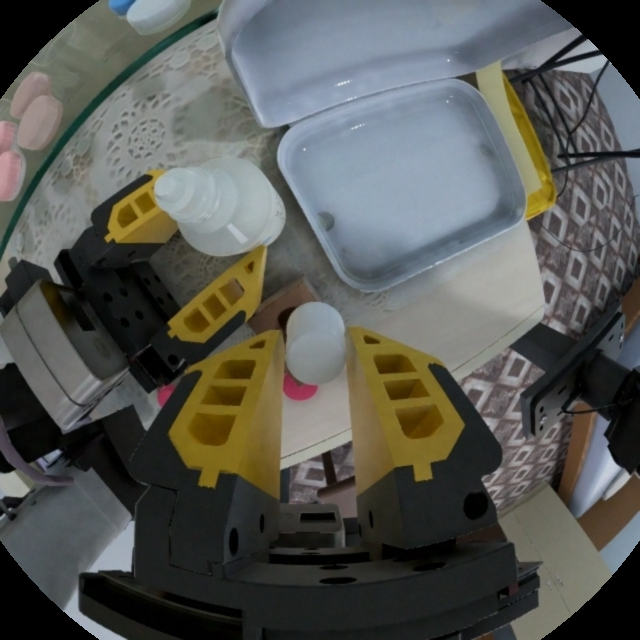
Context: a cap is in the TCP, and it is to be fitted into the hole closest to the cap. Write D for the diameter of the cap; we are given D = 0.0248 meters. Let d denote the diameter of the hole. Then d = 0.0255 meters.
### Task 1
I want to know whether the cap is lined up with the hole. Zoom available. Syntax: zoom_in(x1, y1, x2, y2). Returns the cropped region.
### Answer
zoom_in(250, 230, 400, 380)
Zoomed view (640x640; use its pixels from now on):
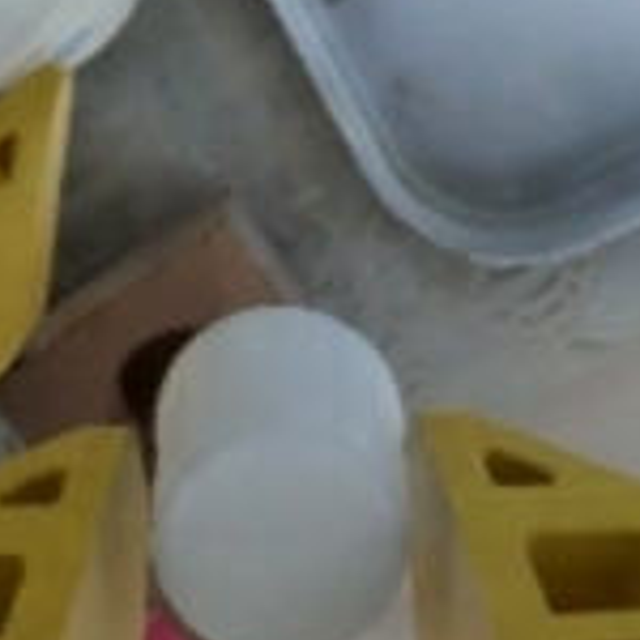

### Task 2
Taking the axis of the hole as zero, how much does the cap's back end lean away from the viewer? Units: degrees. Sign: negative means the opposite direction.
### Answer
-1

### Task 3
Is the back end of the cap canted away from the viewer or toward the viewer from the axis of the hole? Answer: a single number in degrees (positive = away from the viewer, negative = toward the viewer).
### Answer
-1

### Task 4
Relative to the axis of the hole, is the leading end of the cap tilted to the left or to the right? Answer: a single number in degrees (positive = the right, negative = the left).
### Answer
1

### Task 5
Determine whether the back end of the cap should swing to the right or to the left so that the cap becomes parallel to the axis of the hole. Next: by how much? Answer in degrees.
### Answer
1° right

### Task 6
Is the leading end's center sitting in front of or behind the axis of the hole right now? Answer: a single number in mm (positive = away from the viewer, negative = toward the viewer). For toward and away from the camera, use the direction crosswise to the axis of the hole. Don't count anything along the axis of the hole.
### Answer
-13.8

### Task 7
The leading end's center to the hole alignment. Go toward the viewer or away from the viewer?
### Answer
Away

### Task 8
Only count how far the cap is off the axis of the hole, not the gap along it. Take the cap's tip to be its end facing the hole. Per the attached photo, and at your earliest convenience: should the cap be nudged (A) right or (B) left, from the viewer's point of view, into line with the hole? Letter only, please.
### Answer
B

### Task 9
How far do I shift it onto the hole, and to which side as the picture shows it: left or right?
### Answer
9.7 mm to the left

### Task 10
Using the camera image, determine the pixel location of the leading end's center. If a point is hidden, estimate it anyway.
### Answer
(279, 425)

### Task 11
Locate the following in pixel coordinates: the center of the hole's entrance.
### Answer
(196, 415)

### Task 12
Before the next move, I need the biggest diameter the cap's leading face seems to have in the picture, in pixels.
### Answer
245

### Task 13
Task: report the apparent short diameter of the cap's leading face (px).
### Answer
230

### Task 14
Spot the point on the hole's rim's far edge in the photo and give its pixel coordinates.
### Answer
(194, 499)

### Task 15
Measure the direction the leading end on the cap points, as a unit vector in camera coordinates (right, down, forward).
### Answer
[-0.02, -0.29, 0.96]

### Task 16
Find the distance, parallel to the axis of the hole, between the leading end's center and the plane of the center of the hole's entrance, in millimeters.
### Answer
41.2 mm

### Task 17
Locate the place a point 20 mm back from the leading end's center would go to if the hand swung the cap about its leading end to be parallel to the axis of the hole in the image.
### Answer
(286, 506)

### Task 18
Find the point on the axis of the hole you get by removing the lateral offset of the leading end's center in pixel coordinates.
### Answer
(181, 545)

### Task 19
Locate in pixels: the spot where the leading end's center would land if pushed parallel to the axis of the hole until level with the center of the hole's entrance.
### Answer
(270, 321)
